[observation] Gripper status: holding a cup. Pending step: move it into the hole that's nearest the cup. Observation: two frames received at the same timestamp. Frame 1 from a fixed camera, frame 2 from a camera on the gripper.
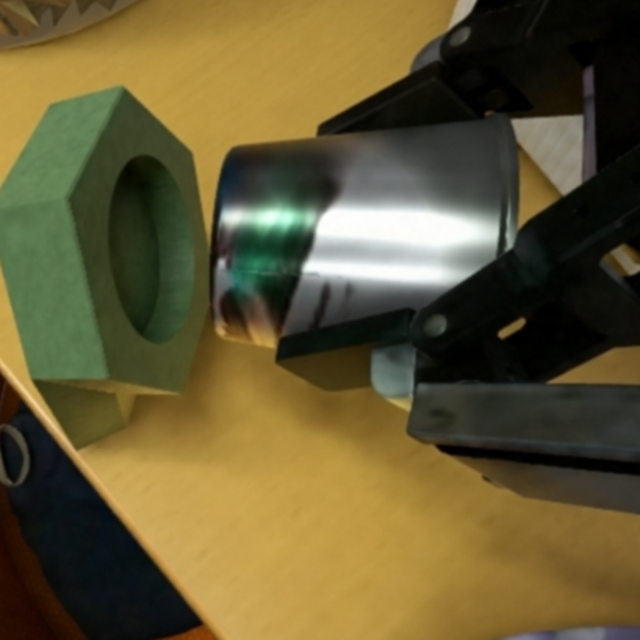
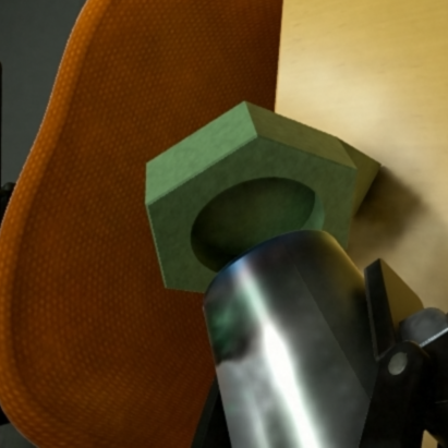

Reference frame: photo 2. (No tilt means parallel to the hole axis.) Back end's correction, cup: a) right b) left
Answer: b

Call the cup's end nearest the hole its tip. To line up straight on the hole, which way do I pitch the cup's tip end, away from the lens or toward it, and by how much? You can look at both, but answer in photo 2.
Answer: Away from the lens, 13°

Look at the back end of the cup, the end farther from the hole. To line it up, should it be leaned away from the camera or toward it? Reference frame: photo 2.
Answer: Toward it

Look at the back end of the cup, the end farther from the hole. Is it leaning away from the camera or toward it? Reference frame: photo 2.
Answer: Away
